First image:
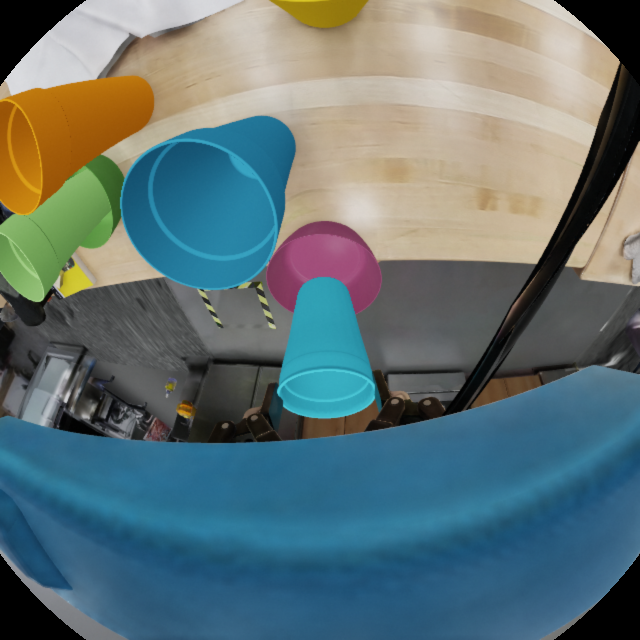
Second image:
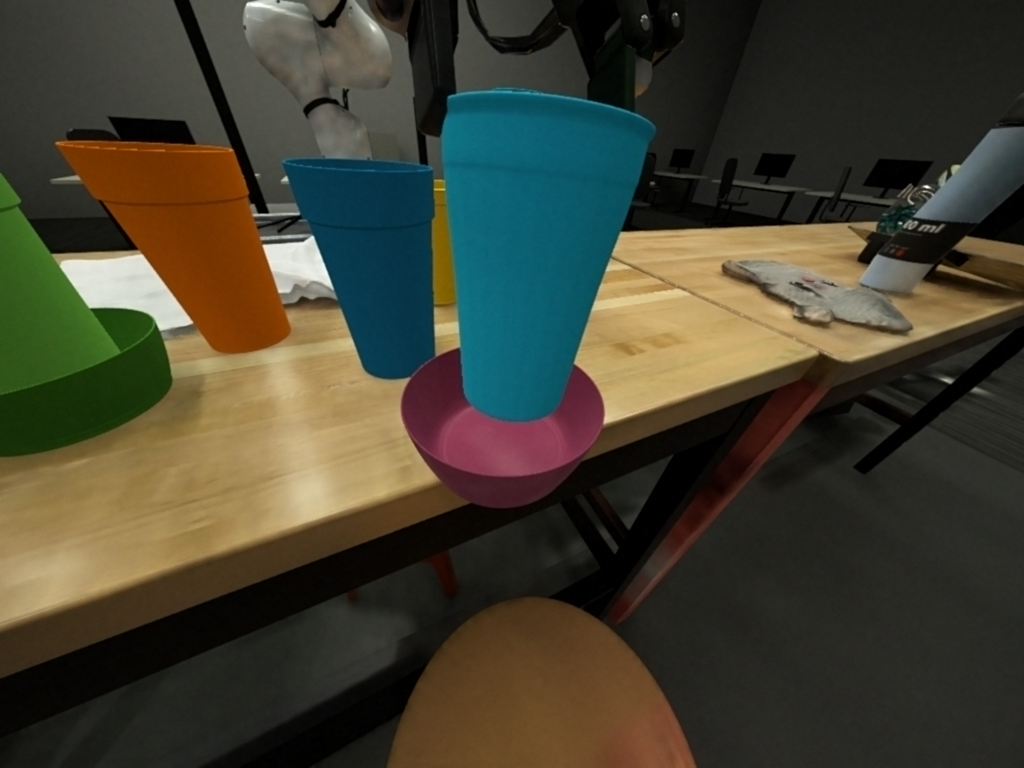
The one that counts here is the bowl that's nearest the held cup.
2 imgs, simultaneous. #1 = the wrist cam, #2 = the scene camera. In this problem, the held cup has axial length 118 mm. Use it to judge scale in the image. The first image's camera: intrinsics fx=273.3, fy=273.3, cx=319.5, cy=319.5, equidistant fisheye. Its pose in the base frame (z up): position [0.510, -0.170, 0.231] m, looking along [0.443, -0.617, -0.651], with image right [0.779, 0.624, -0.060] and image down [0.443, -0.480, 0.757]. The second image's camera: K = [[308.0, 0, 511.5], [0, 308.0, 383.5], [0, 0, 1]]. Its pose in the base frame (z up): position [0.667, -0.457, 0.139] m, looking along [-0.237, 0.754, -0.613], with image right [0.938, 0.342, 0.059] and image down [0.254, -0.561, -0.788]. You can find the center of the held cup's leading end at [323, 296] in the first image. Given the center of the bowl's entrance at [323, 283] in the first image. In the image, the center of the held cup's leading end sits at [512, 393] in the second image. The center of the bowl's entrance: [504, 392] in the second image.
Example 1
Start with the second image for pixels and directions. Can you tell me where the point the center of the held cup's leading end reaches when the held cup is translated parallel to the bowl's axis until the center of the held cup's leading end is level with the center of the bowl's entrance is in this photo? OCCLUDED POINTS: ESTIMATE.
[511, 404]
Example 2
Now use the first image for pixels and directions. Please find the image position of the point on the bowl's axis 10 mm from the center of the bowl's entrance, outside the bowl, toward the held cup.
[322, 289]
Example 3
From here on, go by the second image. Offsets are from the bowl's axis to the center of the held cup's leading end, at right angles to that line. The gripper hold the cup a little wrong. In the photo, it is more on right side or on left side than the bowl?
Right side
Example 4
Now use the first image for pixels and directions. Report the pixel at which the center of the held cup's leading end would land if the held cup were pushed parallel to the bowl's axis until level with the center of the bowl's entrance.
[324, 291]
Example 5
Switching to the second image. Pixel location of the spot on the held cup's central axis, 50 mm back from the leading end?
[522, 307]
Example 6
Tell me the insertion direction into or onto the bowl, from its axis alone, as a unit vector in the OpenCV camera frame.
[-0.06, 0.79, 0.61]
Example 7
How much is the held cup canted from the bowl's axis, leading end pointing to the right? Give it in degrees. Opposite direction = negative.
-2
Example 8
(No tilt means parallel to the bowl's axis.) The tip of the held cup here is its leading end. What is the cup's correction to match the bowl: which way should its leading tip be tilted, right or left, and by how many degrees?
Right, 2 degrees
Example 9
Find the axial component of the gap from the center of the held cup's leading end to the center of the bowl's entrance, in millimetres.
8.1 mm
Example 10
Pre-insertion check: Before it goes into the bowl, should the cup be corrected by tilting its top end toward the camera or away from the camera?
Its top end should be tilted 6° toward the camera.
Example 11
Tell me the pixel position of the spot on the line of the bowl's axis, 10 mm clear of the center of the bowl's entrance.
[505, 379]
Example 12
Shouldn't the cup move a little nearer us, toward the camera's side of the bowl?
No
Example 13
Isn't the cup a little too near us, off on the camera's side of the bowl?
Yes
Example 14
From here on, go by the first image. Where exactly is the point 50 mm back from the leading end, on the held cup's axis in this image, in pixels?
[324, 331]
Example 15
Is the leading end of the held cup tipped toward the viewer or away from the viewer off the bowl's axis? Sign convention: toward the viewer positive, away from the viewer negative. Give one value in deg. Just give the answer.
-5
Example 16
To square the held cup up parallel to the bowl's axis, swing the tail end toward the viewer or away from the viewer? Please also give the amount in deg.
away, 5 degrees
